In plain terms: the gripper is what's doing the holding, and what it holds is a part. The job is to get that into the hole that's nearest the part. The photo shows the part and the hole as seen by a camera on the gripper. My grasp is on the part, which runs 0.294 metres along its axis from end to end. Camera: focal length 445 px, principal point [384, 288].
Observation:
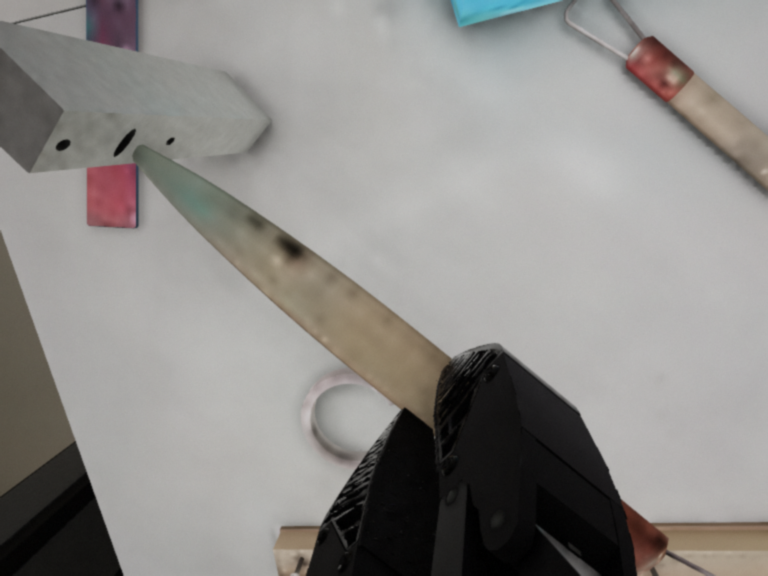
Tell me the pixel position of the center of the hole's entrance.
[124, 142]
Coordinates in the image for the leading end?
[135, 150]
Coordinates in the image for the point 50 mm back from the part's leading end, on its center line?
[253, 245]
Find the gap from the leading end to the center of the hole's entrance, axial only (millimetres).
5 mm
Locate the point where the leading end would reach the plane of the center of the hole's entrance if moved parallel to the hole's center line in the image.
[123, 139]
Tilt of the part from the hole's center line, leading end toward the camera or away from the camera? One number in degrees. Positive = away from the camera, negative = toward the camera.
1
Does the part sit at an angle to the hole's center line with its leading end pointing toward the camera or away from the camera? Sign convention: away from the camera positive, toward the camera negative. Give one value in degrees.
1
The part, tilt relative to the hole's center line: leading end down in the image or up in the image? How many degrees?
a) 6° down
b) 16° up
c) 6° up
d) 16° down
a
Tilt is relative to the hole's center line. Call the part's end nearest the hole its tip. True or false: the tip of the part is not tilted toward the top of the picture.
True
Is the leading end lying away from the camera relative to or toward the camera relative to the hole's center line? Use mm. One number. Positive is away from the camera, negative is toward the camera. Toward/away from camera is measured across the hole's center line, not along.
-2
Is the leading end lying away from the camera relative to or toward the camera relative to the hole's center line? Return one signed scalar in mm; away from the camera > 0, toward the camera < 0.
-2
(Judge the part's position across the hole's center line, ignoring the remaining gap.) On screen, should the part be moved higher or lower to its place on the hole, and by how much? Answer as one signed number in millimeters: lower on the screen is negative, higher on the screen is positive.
-1 mm
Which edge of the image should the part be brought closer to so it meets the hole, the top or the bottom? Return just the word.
bottom
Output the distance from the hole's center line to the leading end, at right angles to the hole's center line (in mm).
2 mm
